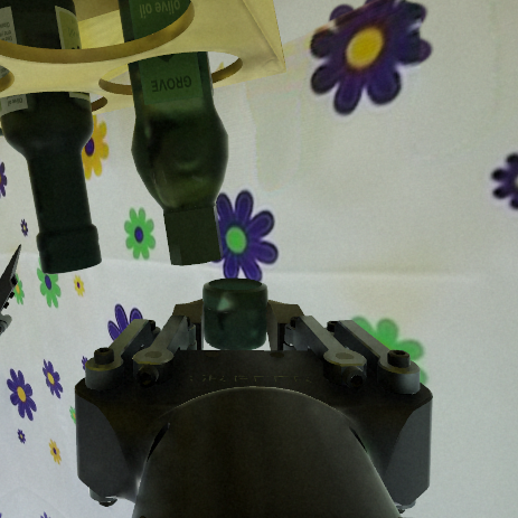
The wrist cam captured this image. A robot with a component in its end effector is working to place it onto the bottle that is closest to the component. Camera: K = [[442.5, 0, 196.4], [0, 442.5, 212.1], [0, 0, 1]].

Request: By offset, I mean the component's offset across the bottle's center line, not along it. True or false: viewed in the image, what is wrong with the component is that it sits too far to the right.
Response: True

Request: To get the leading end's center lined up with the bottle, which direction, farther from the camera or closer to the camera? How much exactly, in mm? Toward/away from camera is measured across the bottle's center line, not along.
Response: Can't tell exactly from this view: somewhere between 4.0 mm closer and 11.0 mm farther. I'd look again from closer, or from another side.

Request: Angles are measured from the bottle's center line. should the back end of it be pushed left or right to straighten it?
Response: right

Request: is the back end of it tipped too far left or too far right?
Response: left

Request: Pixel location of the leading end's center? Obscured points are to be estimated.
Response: (235,283)

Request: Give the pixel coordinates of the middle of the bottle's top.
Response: (197,259)

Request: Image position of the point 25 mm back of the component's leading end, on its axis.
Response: (235,333)

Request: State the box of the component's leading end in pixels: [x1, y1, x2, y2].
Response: [203, 276, 267, 291]

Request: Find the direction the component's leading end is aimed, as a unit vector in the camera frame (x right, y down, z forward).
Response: [-0.01, -1.00, -0.07]

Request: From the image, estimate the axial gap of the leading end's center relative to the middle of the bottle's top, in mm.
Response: 13.9 mm

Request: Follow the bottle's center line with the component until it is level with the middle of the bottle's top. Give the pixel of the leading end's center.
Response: (230,255)
